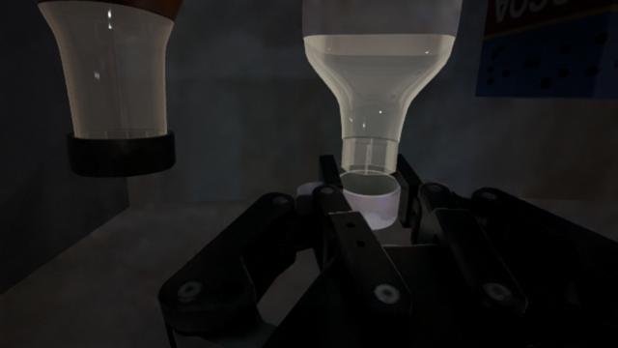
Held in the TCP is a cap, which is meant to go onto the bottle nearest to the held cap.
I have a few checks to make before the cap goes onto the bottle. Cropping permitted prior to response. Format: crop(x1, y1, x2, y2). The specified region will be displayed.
crop(300, 140, 420, 260)
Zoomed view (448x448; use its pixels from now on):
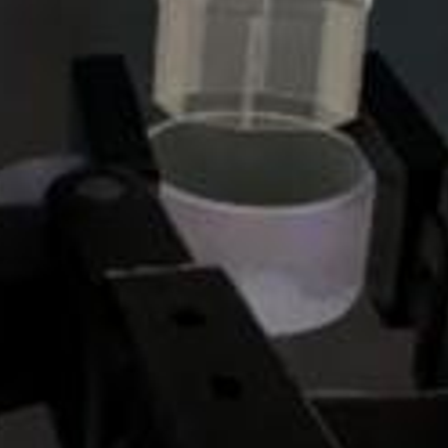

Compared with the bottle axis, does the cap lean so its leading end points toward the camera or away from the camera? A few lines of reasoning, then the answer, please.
Leading end at (251, 157)
10 mm back along its center line: (246, 228)
If it were straight, that would be at (244, 234)
The difference has a component of 4.3 px away from the camera
At about 2.37 px/mm, that's 4.3 / 2.37 = 1.8 mm
Its rear end leans asin(1.8 / 10) = 10° that way, so its leading end points toward the camera
Final answer: Toward

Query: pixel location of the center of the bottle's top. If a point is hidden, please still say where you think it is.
(253, 108)

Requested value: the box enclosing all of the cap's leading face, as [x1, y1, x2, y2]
[129, 110, 377, 214]

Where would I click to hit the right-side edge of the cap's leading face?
(377, 167)

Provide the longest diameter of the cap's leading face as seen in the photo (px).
249 px

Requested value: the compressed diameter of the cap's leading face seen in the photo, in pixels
102 px

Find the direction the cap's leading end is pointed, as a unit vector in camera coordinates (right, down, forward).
[0.00, -0.92, -0.40]

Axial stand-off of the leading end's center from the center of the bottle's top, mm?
5.6 mm

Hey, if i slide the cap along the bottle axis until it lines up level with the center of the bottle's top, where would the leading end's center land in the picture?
(255, 113)
